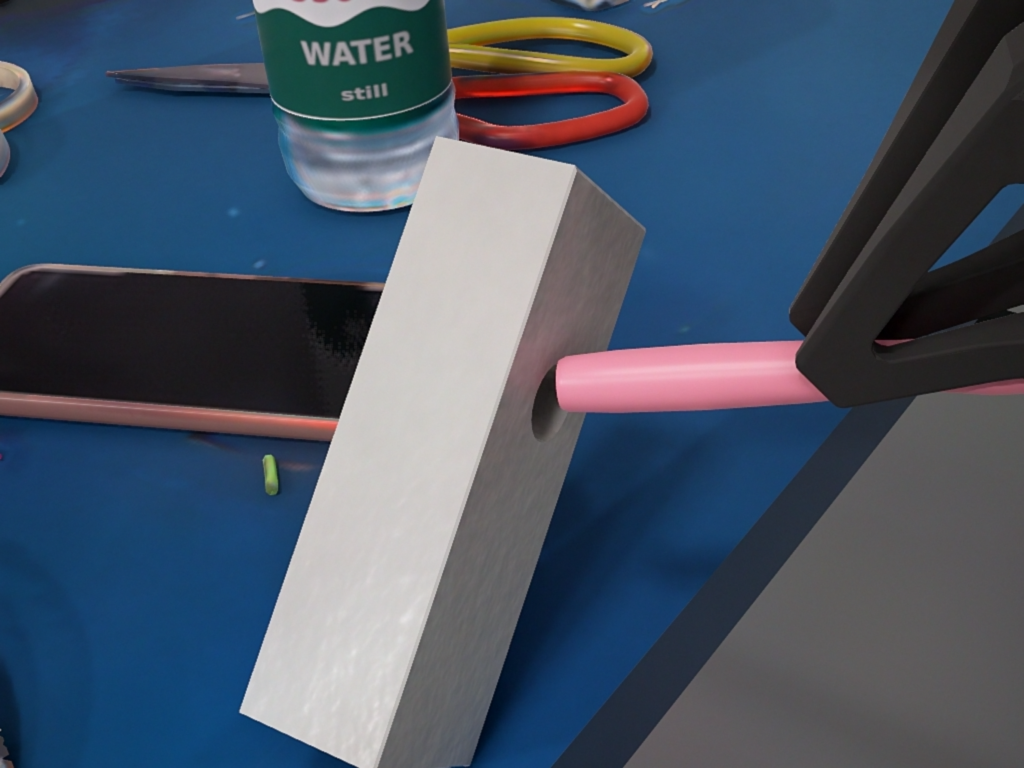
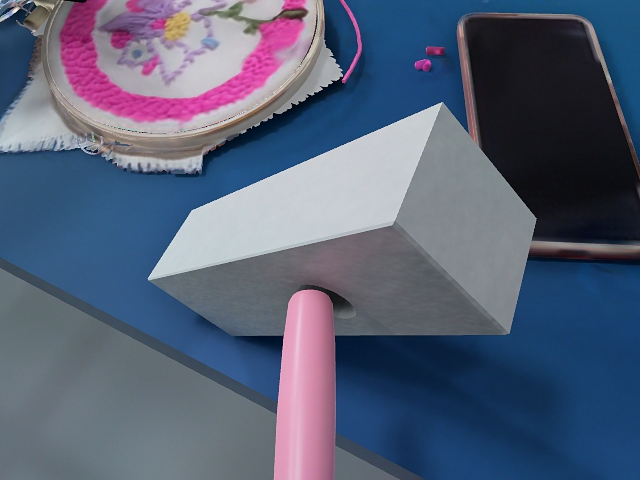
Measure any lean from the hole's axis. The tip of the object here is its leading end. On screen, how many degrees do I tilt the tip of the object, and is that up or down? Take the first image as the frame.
19°, up
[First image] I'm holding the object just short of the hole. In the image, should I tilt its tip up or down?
Up
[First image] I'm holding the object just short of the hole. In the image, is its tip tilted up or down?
Down
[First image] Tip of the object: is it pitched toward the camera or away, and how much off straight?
Toward, 12°
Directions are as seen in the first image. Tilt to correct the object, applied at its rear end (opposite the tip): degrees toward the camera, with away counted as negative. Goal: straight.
12°
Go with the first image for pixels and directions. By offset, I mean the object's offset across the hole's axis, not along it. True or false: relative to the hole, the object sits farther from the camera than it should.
False
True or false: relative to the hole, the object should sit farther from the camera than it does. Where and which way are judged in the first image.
True
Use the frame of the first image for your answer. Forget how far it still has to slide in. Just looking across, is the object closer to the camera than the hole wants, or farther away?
closer
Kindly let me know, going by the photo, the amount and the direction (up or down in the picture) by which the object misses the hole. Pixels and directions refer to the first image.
Up, 4.2 mm
